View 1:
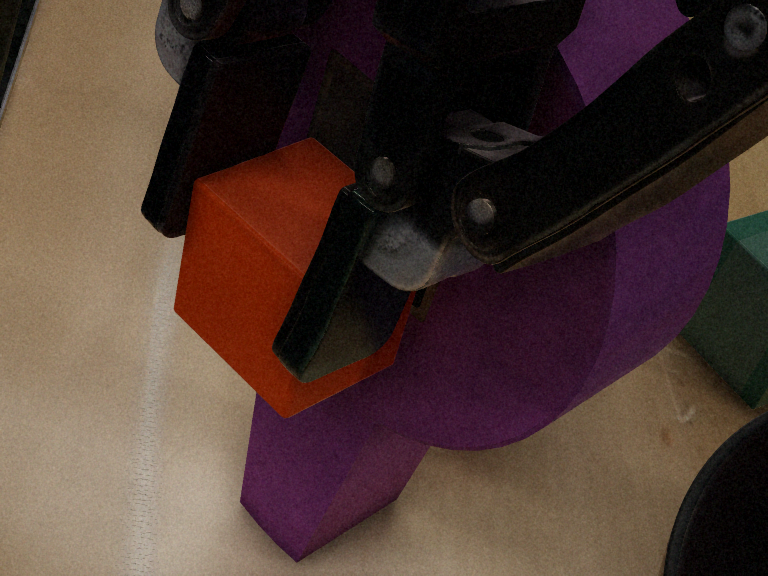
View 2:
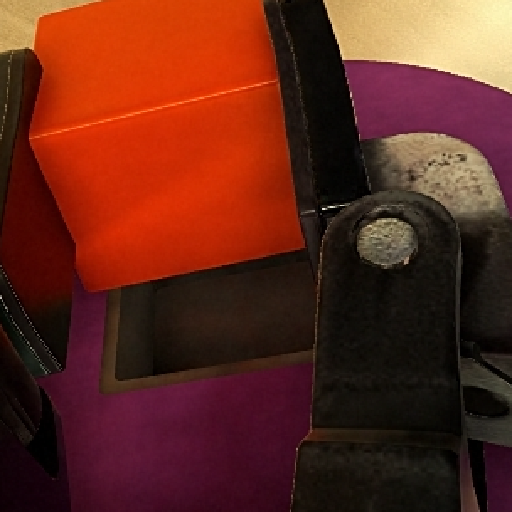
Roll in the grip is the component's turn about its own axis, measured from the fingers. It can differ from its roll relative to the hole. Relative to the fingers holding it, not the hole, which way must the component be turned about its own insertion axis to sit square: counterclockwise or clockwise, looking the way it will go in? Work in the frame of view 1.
Clockwise
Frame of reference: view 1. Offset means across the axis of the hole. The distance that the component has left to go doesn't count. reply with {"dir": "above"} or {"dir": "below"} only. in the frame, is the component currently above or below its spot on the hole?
{"dir": "below"}
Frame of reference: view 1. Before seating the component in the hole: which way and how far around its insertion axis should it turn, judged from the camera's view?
clockwise 3°
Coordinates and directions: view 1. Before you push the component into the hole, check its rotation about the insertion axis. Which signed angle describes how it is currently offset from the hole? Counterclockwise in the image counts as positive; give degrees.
+3°
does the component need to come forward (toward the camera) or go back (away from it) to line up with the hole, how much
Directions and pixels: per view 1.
forward, 5 mm
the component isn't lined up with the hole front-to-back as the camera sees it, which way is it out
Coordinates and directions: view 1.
back, away from the camera
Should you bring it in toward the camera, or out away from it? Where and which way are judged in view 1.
In toward the camera
